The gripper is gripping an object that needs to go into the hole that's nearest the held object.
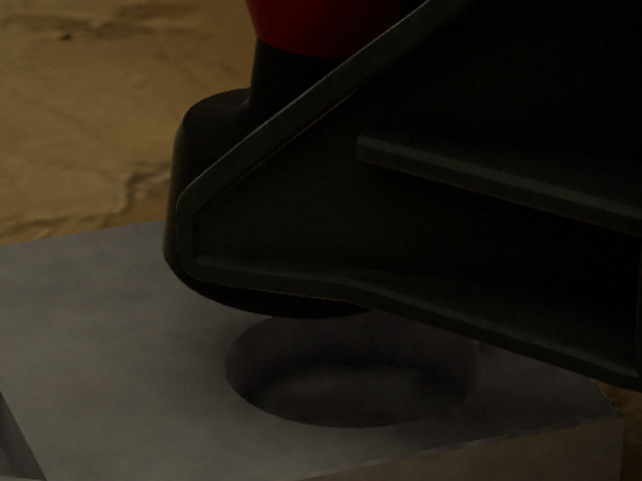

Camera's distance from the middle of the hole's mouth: 44.2 cm
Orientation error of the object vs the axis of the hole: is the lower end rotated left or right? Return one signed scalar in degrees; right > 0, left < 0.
-5.7
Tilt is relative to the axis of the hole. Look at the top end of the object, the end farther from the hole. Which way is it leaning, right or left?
Right
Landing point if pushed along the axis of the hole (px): (288, 373)
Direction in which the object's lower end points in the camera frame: [-0.10, 0.87, 0.47]
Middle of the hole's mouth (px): (353, 363)
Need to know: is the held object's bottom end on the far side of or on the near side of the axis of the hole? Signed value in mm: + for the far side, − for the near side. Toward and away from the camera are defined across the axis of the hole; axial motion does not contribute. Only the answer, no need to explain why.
-3.5
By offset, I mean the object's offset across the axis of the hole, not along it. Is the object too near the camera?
Yes
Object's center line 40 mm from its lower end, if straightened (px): (293, 25)
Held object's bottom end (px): (290, 265)
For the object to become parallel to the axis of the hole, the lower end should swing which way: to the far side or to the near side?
Far side
